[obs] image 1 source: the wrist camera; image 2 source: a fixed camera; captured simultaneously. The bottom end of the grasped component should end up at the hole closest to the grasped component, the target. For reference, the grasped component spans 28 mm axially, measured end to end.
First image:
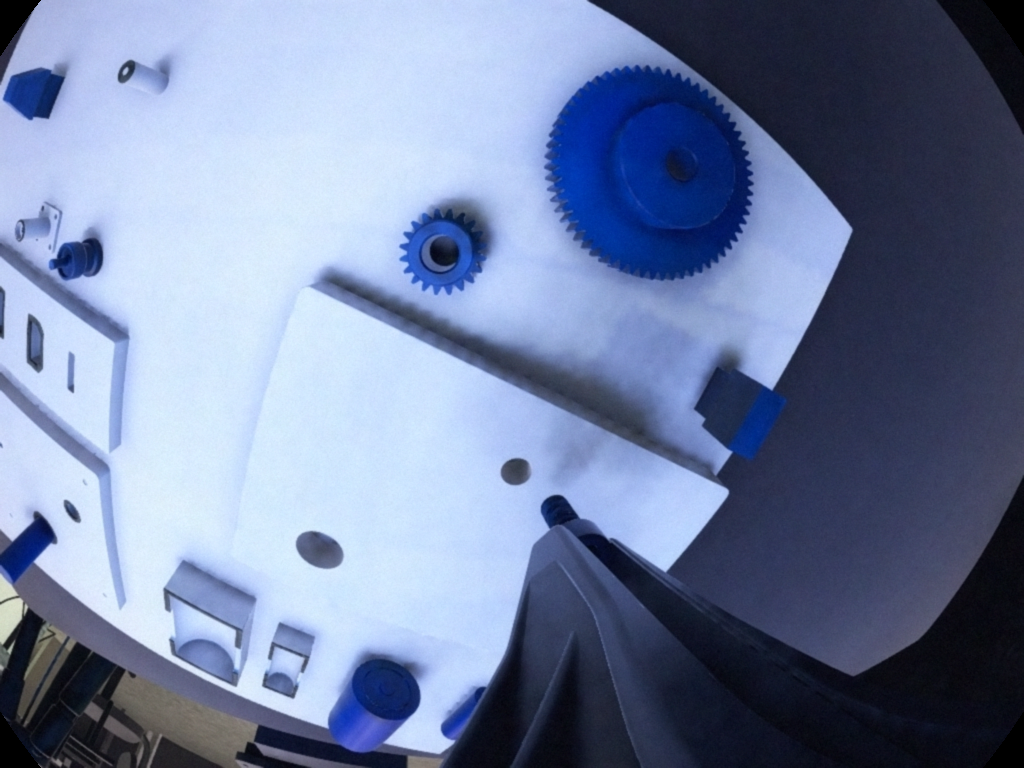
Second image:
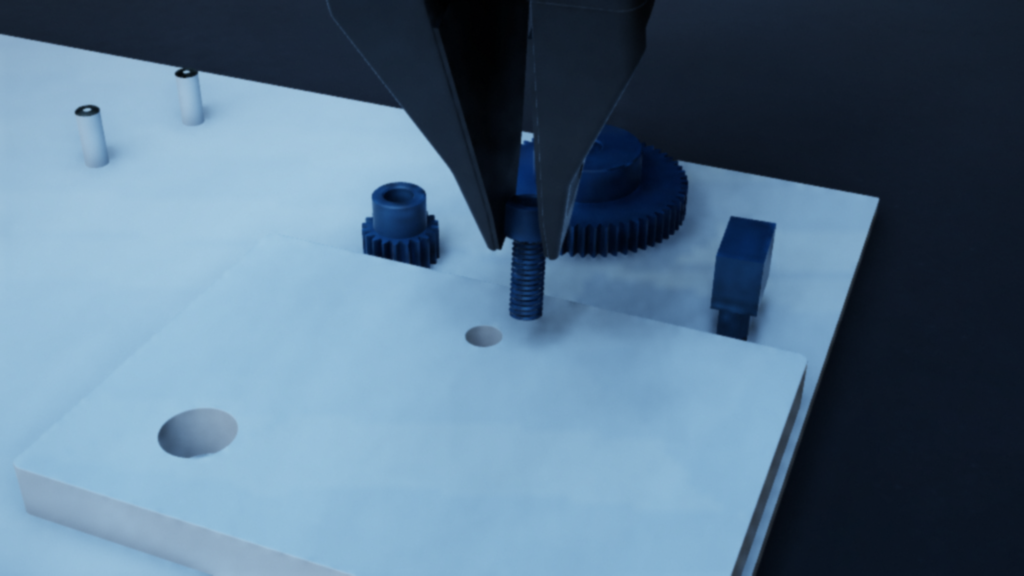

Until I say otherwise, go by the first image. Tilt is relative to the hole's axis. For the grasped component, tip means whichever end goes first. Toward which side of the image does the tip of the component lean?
Left
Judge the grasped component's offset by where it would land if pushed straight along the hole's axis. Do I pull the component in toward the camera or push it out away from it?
Pull it in toward the camera, 8.2 mm.
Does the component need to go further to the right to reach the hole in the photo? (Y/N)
N
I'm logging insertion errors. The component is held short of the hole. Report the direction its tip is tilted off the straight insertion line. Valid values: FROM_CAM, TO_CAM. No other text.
FROM_CAM
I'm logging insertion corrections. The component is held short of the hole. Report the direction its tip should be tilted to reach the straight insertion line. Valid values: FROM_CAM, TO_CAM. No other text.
TO_CAM
